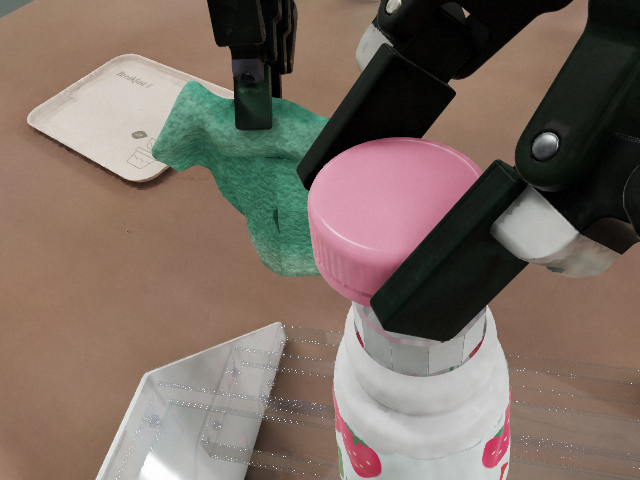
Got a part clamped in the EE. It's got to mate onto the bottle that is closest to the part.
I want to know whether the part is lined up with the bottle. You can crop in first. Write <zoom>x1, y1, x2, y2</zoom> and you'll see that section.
<zoom>210, 80, 520, 390</zoom>
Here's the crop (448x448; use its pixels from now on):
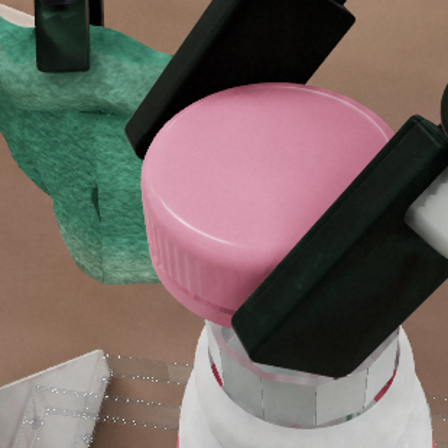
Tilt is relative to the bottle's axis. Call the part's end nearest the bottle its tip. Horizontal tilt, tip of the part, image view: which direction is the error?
Left
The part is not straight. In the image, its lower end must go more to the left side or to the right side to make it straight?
right
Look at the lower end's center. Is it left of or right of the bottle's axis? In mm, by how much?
left, 4.6 mm
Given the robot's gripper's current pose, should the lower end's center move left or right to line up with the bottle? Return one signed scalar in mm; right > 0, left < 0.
4.6
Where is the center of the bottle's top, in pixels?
(301, 300)
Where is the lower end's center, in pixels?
(272, 232)
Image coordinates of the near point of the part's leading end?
(273, 334)
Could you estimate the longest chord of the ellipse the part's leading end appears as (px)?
252 px
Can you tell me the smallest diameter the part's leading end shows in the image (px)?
184 px
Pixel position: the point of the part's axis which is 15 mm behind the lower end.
(272, 164)
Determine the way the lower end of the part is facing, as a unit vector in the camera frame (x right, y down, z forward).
[0.09, 0.68, 0.73]
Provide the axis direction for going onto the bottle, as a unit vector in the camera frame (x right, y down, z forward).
[0.13, 0.66, 0.74]
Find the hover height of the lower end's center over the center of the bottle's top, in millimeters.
16.9 mm
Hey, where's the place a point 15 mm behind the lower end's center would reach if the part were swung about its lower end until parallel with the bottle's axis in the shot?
(269, 166)
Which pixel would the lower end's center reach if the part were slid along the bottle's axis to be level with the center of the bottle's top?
(275, 295)
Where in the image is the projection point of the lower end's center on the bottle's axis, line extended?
(301, 237)
